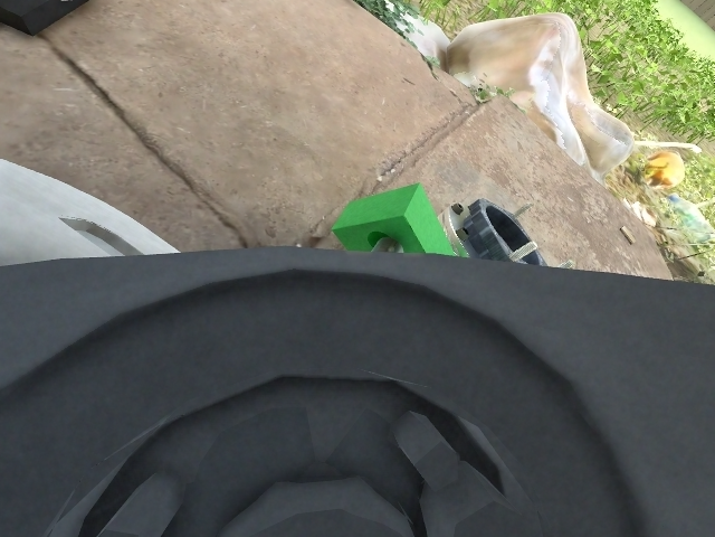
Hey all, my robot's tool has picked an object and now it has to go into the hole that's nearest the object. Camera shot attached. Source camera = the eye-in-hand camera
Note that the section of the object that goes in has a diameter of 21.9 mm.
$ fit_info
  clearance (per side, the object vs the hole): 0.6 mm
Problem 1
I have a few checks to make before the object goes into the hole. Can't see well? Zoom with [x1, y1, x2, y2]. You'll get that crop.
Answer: [330, 160, 450, 280]
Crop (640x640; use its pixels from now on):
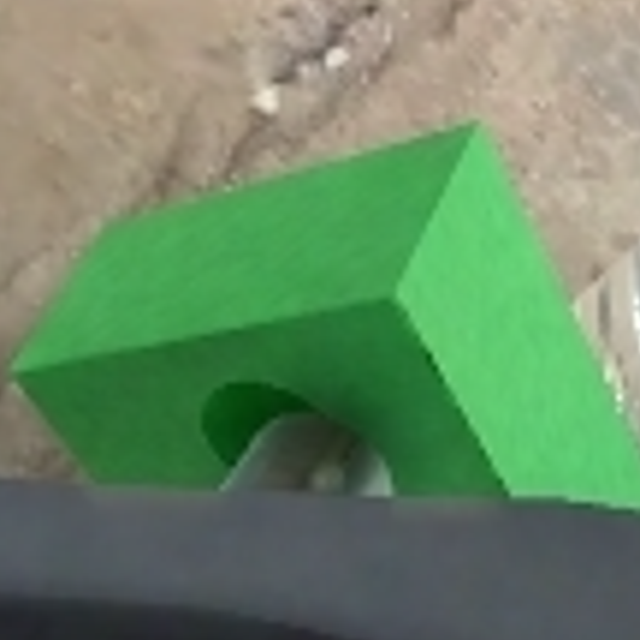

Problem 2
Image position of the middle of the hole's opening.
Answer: (273, 441)

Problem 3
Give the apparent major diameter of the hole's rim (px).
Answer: 159

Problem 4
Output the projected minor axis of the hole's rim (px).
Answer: 98

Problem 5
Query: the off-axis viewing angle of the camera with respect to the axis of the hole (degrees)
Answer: 52

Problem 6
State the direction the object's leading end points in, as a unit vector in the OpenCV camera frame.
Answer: [0.44, -0.65, 0.62]

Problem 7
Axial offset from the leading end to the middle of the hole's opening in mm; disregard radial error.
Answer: 3.0 mm

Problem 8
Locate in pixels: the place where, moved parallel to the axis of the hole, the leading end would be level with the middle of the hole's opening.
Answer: (330, 459)

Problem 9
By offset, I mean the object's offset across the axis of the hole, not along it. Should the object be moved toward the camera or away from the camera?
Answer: away from the camera

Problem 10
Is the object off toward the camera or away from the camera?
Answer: toward the camera

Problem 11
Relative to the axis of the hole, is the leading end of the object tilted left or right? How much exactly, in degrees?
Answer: 4° right

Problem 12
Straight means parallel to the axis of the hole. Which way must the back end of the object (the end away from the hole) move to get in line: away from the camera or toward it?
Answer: Away from the camera

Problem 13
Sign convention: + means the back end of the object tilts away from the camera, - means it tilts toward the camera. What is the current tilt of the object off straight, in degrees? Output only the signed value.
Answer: -8
